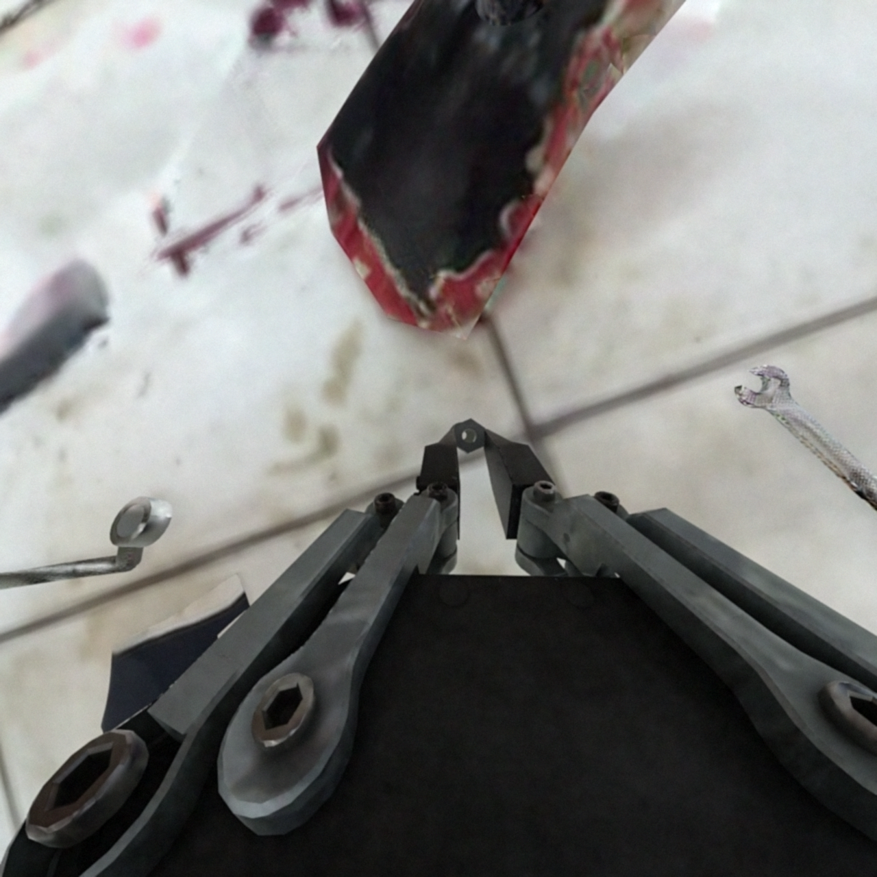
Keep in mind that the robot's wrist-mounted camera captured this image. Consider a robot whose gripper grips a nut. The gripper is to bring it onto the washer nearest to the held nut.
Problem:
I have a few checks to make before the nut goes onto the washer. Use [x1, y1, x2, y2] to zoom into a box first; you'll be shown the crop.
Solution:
[410, 380, 510, 480]
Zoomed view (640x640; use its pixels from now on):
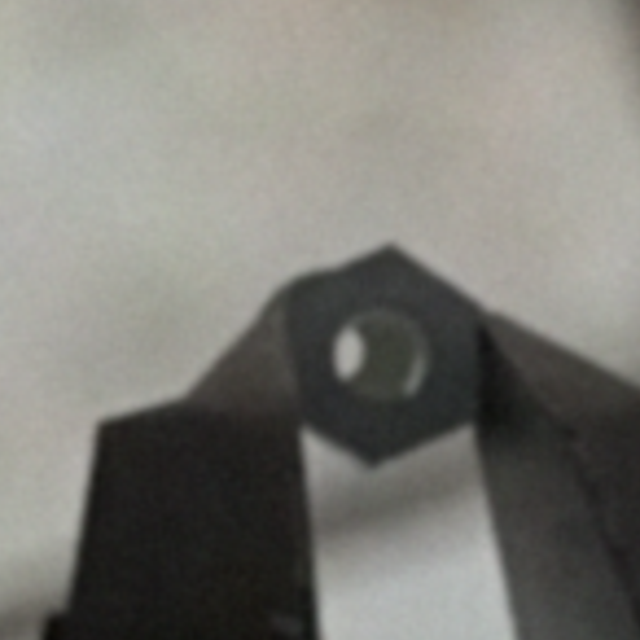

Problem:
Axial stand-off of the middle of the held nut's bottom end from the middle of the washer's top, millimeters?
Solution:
Unclear when looking along the axis: probably 11 to 28 mm. A look from the side would settle it.

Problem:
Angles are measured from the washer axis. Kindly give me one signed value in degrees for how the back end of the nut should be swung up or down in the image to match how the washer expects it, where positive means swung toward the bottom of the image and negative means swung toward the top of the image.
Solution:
+5°

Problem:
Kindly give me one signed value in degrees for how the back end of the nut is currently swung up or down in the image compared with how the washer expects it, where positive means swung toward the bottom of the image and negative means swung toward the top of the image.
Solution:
-5°

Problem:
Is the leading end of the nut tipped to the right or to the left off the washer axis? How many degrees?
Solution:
4 degrees left

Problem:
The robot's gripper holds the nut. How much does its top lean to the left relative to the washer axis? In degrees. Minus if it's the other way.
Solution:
-4
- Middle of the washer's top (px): (332, 351)
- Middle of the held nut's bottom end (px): (374, 366)
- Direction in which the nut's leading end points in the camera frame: [0.03, 0.12, 0.99]
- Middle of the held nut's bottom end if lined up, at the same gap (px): (329, 339)

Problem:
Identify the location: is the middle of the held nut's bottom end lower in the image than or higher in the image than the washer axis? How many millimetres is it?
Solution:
2.1 mm lower
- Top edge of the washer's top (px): (332, 266)
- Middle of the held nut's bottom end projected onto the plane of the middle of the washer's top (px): (370, 373)

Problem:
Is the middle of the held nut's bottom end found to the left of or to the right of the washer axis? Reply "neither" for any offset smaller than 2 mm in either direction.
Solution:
Right

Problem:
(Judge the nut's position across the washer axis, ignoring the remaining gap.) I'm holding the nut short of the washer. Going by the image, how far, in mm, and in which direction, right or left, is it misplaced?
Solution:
3.5 mm, right
